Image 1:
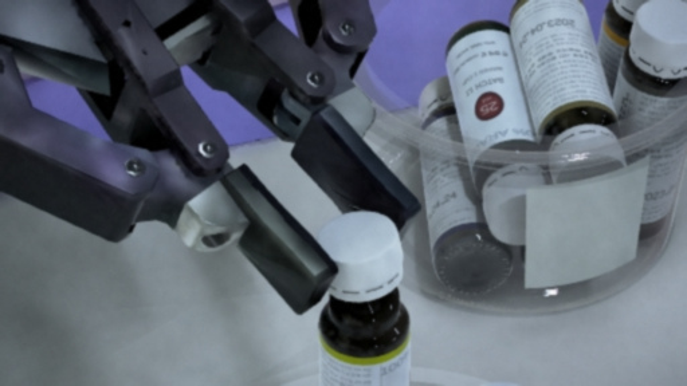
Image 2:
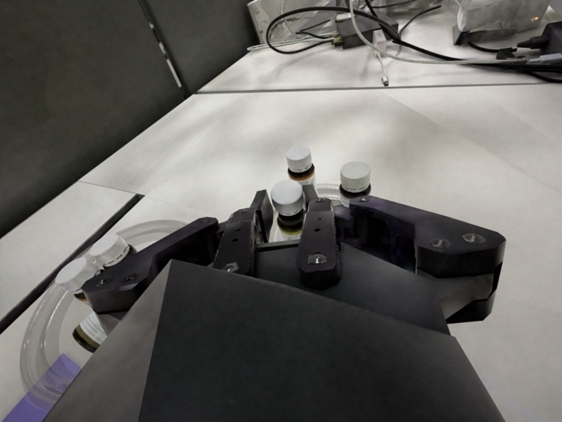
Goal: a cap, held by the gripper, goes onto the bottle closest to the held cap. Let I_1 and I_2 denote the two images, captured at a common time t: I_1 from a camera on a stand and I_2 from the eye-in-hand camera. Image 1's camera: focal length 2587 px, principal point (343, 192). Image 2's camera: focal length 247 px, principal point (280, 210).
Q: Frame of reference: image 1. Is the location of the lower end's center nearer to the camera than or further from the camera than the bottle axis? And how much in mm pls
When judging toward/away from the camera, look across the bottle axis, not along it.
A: further, 0.1 mm
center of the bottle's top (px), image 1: (364, 295)
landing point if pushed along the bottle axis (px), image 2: (290, 210)
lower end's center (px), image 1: (363, 276)
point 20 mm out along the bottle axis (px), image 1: (364, 238)
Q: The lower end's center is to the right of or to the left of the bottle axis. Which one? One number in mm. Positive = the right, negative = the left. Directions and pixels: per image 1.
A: -0.2
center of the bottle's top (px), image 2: (290, 209)
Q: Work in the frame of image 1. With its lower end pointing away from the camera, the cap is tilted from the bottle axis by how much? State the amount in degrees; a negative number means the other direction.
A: -4
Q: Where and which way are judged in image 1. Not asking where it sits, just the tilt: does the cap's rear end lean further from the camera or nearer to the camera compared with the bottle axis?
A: further
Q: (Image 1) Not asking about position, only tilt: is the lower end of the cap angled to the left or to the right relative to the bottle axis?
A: right
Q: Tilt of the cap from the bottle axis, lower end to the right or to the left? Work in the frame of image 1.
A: right
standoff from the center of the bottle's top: 6.6 mm
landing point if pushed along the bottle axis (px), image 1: (363, 295)
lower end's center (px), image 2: (288, 203)
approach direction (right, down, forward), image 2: [0.20, 0.67, 0.71]
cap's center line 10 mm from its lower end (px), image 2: (287, 194)
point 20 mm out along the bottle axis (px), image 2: (285, 189)
